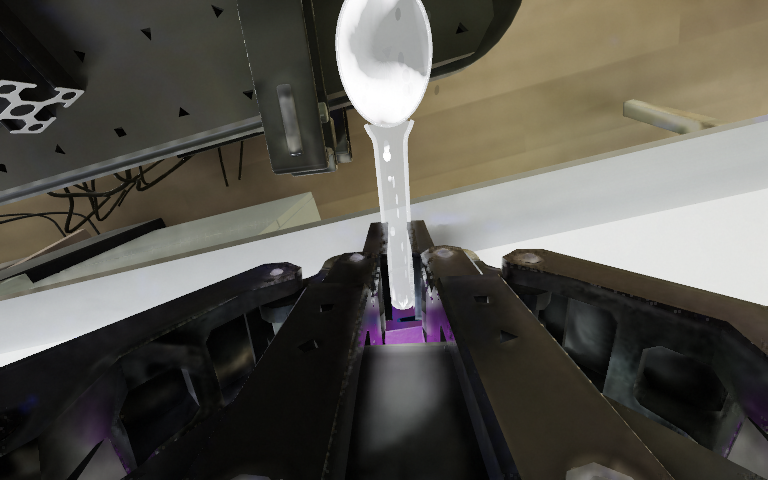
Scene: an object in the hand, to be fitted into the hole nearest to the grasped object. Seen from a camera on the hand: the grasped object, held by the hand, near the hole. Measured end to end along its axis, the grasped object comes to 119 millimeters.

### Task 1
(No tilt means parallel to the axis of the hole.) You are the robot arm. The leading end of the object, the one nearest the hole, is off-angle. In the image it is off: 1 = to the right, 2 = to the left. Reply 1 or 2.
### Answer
2

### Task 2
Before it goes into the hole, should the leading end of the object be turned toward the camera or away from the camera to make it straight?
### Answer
toward

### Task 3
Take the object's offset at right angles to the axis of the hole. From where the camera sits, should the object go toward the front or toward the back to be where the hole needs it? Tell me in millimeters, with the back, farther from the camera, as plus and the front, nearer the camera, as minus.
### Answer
-2.0 mm

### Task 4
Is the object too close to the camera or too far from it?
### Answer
Too far

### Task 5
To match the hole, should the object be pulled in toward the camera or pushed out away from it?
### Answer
Pulled in

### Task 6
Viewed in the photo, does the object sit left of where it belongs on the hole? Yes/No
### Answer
Yes
